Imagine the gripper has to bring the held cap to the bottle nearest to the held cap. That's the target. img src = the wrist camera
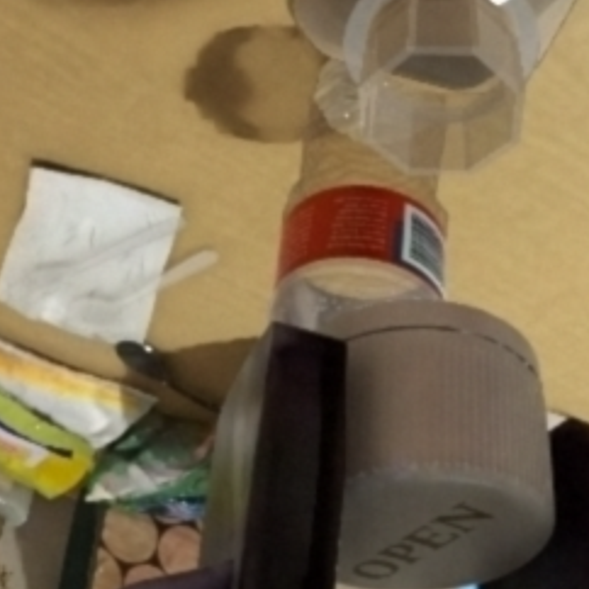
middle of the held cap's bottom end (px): [413, 387]
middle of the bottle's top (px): [442, 115]
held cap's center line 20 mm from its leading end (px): [418, 536]
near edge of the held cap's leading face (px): [411, 297]
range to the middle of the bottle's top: 10.7 cm
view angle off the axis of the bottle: 36°
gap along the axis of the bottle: 40 mm
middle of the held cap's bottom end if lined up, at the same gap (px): [443, 335]
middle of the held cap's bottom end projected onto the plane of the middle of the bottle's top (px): [419, 170]

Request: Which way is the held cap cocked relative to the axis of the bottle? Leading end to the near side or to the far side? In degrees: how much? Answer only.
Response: far side, 6°

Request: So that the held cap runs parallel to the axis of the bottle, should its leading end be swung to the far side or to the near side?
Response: near side

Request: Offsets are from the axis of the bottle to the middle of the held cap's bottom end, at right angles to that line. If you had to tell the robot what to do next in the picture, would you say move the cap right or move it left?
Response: I'd say move it right.

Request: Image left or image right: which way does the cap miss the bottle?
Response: Image left

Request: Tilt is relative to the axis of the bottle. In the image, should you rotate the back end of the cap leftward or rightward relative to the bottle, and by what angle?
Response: Leftward, 3°

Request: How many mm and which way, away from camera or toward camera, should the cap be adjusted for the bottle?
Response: 11 mm toward the camera.

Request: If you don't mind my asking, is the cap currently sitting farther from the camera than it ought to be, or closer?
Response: farther
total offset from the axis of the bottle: 11 mm
